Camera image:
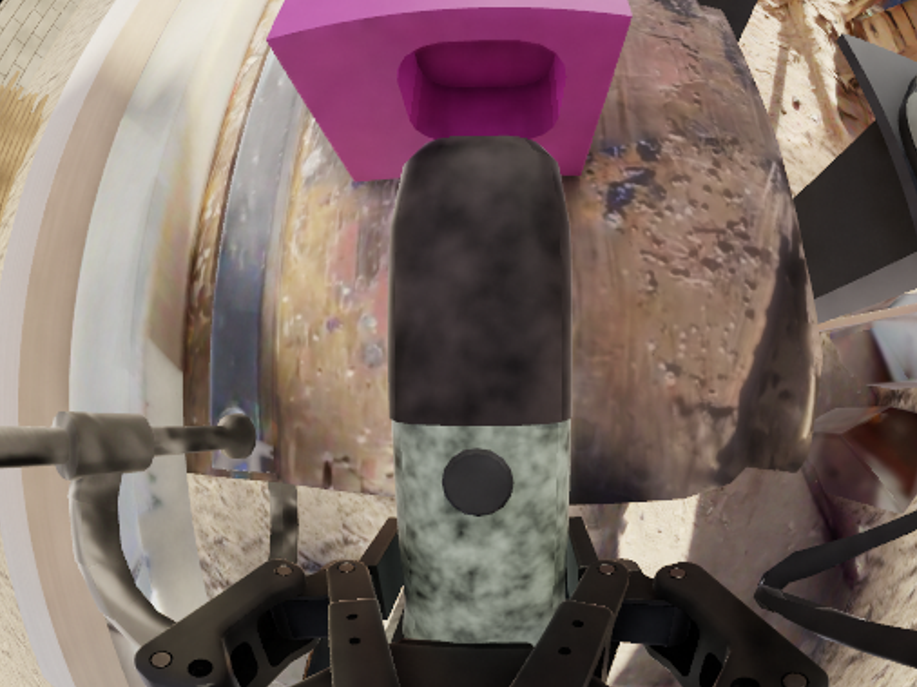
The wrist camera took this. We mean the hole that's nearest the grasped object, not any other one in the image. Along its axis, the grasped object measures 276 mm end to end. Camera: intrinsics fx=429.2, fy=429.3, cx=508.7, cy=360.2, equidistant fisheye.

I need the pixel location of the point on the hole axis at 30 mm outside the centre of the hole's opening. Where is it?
x=480, y=158
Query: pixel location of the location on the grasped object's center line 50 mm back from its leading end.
x=481, y=302
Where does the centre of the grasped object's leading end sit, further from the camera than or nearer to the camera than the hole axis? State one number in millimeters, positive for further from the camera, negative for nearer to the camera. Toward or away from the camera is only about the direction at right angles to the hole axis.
-0.8
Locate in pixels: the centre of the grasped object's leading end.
x=482, y=163
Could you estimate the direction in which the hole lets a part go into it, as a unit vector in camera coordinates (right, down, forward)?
[-0.01, -0.99, 0.11]
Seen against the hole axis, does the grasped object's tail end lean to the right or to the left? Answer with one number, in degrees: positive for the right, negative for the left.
0.3
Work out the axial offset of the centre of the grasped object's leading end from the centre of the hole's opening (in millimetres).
32.6 mm
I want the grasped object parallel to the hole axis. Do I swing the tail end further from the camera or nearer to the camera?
nearer
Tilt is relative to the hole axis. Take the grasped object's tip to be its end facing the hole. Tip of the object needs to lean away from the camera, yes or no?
Yes
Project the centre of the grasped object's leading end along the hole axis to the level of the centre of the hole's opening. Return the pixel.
x=484, y=96
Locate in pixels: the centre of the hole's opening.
x=482, y=97
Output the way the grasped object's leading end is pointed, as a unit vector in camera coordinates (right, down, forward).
[0.00, -1.00, -0.02]
